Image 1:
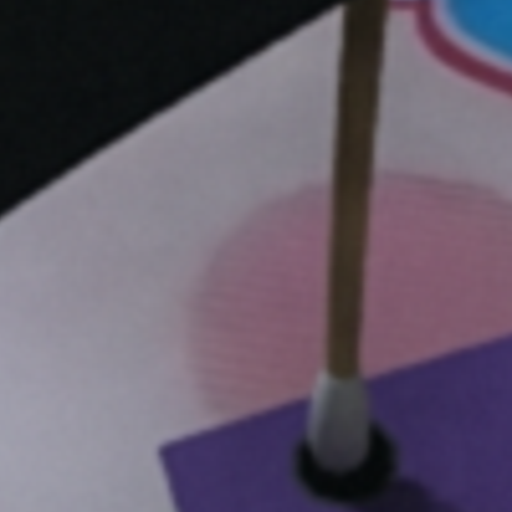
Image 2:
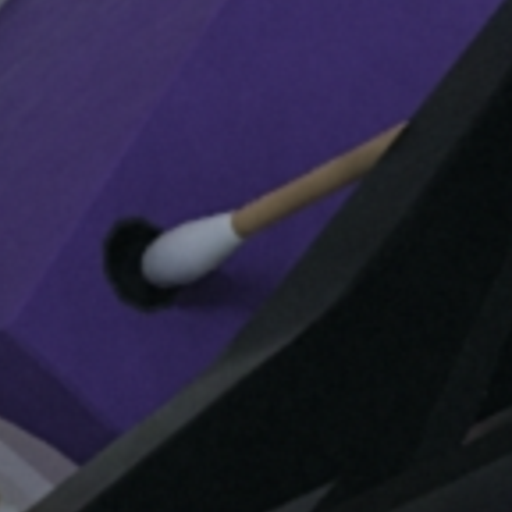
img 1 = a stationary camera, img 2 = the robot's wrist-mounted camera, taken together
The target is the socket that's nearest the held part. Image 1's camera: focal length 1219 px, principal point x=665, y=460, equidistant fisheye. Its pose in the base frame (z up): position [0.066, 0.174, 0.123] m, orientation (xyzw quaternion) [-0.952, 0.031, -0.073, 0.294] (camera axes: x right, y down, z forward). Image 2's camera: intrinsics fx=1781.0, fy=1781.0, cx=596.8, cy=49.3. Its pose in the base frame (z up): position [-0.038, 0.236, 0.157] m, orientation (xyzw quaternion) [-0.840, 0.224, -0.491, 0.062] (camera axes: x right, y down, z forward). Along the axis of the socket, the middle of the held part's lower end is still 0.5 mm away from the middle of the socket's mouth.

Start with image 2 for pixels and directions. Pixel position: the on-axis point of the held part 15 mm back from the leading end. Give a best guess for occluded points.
x=294, y=197
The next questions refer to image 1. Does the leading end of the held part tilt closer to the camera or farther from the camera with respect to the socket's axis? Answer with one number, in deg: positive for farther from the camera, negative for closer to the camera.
-3
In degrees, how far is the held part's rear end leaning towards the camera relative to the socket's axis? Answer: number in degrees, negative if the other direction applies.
-3
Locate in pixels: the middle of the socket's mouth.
x=345, y=460
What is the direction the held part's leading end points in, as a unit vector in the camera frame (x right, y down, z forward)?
[-0.22, 0.62, 0.75]
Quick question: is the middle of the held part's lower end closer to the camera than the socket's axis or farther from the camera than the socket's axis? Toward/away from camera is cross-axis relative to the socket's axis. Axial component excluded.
closer
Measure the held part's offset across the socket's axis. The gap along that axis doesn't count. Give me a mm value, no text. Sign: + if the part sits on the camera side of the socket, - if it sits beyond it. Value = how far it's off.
1
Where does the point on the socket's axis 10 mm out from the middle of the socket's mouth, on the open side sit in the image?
x=330, y=367
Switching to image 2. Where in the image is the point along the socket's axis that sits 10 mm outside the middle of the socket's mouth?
x=234, y=228
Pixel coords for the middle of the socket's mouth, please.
x=142, y=264
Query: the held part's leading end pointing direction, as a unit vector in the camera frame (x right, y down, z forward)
[-0.81, 0.42, 0.42]
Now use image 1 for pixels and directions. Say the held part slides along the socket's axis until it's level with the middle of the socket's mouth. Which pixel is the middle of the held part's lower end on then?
x=339, y=468
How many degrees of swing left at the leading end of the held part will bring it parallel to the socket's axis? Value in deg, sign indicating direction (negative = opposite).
-7
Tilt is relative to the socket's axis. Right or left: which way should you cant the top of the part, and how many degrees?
Left, 7 degrees
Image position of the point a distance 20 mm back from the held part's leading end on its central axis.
x=347, y=238
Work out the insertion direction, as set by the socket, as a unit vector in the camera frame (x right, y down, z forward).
[-0.12, 0.56, 0.82]
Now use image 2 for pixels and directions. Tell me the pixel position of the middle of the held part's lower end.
x=148, y=273
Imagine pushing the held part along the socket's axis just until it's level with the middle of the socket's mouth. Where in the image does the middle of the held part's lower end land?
x=143, y=274
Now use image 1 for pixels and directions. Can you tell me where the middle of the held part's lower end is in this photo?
x=338, y=464
